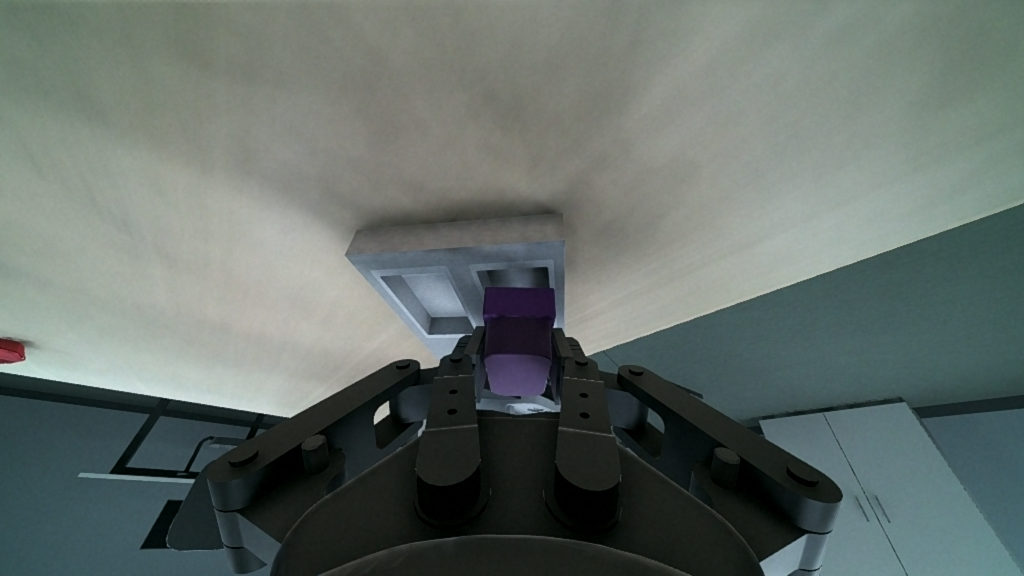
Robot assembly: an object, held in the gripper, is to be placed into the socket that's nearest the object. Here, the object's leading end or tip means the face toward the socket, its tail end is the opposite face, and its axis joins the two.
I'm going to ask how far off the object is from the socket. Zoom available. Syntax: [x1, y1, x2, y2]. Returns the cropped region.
[440, 250, 610, 420]
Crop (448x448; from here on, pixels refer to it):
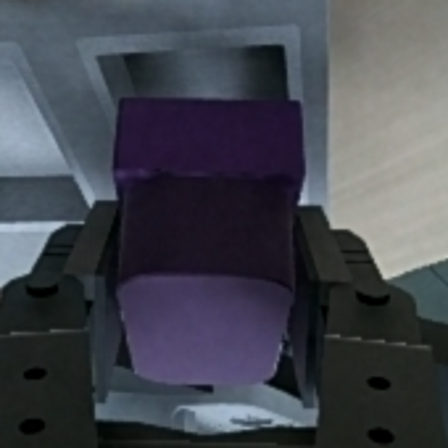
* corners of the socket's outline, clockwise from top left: [94, 54], [285, 43], [298, 216], [158, 219]
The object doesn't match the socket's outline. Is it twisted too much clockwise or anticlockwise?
clockwise
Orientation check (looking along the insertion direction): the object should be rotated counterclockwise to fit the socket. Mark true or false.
True
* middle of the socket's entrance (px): [210, 146]
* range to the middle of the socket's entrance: 16.6 cm
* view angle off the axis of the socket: 58°
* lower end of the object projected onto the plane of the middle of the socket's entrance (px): [208, 150]
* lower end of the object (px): [207, 184]
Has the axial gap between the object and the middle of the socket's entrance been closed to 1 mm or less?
no
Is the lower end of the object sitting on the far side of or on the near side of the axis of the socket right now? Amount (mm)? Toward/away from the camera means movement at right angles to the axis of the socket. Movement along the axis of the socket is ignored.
1.6 mm to the far side
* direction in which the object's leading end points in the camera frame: [0.03, -0.82, 0.57]
